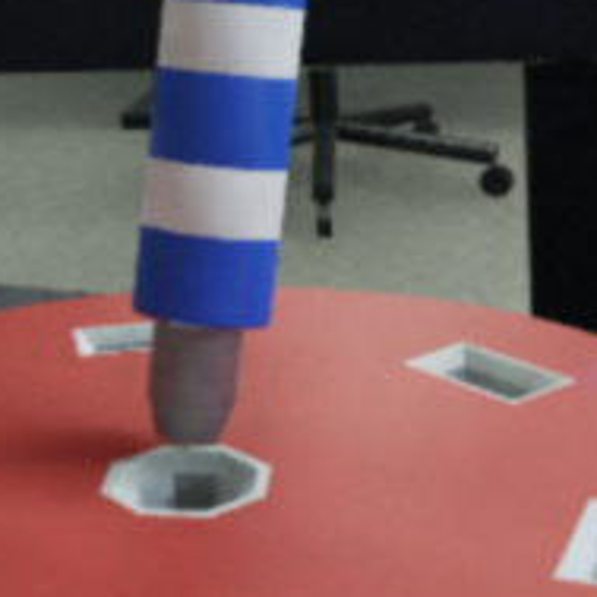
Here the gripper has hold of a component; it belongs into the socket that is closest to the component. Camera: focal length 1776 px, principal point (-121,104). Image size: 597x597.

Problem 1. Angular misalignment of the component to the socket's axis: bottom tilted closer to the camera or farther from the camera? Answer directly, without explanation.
Closer

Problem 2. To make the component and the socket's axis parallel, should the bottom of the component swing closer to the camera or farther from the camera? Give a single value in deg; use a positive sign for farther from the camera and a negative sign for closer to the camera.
10.3

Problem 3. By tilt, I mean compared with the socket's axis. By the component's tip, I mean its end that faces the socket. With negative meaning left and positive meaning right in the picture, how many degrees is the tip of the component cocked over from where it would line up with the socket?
-10.3°

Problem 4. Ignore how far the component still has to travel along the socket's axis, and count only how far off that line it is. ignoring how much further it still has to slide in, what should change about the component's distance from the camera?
make it closer
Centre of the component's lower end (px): (186,438)
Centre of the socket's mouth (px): (185,479)
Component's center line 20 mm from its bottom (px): (210,217)
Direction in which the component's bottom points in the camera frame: [-0.09, 0.99, 0.06]
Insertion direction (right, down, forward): [0.11, 0.97, 0.21]
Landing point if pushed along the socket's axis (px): (188,456)
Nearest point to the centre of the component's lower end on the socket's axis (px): (184,462)
